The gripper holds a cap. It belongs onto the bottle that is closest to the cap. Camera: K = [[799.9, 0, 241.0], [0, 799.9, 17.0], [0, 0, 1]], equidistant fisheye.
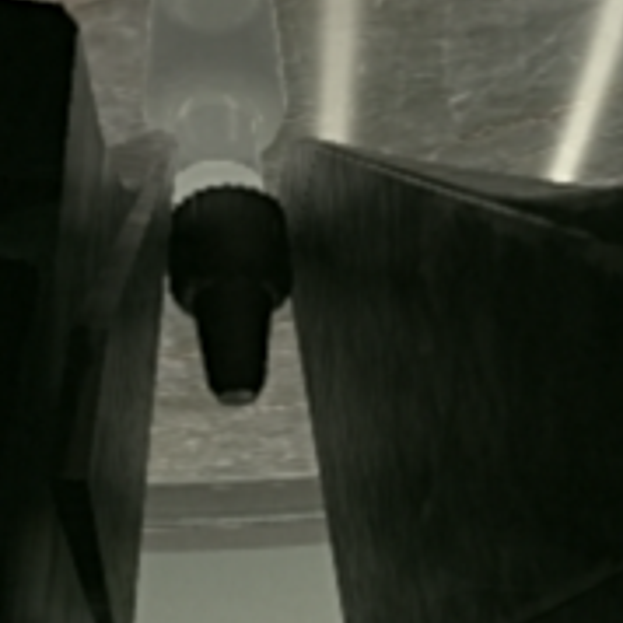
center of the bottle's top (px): [216, 190]
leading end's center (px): [227, 220]
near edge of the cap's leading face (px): [226, 182]
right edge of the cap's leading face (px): [286, 217]
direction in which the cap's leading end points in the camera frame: [-0.05, -0.62, 0.78]
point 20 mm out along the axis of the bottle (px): [221, 328]
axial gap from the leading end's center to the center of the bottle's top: 1.3 mm
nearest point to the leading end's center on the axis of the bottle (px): [217, 199]
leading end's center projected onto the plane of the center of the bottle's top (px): [227, 212]
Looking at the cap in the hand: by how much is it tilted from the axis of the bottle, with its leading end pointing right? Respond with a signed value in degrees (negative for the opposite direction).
-1
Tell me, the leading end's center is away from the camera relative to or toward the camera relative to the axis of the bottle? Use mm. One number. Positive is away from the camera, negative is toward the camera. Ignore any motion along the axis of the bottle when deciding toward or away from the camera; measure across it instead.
4.4
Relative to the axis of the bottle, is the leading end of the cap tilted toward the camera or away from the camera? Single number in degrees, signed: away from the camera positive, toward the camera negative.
0
